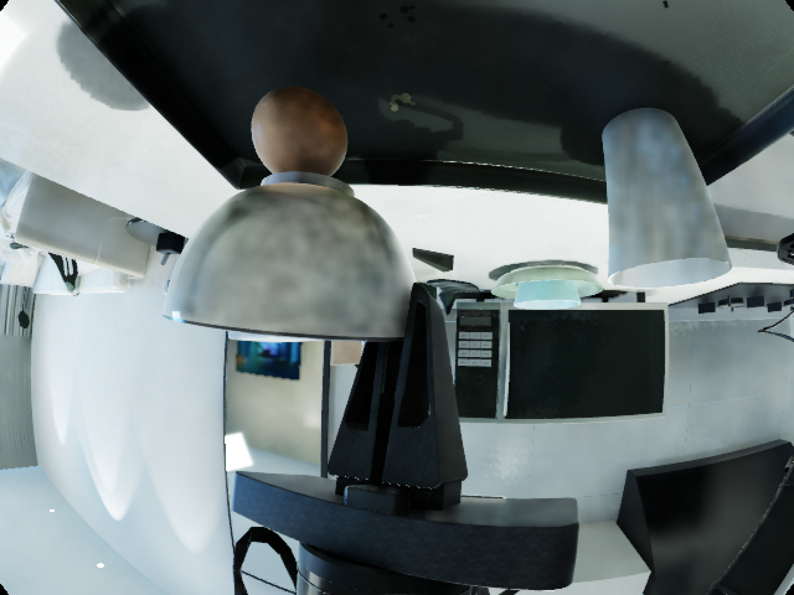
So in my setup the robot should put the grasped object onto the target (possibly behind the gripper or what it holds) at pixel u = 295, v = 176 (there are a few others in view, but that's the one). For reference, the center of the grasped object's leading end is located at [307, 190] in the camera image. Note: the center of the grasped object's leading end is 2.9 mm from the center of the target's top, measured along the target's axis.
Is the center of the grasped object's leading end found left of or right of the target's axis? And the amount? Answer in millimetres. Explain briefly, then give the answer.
Leading end at [307, 190], target at [295, 176]
Gap along the axis ≈ 2.9 mm
Pushed straight on, it lands at [308, 184]
Its miss has a component of 14.6 px right
Scale that way ≈ 2.11 px/mm
Offset = 14.6 / 2.11 = 6.9 mm
Answer: right, 6.9 mm

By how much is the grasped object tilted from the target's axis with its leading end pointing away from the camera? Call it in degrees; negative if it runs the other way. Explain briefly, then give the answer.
If it were straight, the grasped object would be seen about 64° from end-on
It's seen about 70° from end-on
Its tail end leans 70 - 64 = 6° away from the camera, so its leading end points toward the camera
Answer: -6

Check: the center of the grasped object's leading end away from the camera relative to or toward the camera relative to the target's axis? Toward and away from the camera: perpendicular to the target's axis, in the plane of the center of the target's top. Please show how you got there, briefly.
Leading end at [307, 190], target at [295, 176]
Gap along the axis ≈ 2.9 mm
Pushed straight on, it lands at [308, 184]
Its miss has a component of 6.3 px away from the camera
Scale that way ≈ 0.96 px/mm
Offset = 6.3 / 0.96 = 6.6 mm
Answer: away
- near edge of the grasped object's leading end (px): [311, 172]
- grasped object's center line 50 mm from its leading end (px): [295, 295]
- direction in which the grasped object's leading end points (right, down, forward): [0.08, -1.00, 0.05]
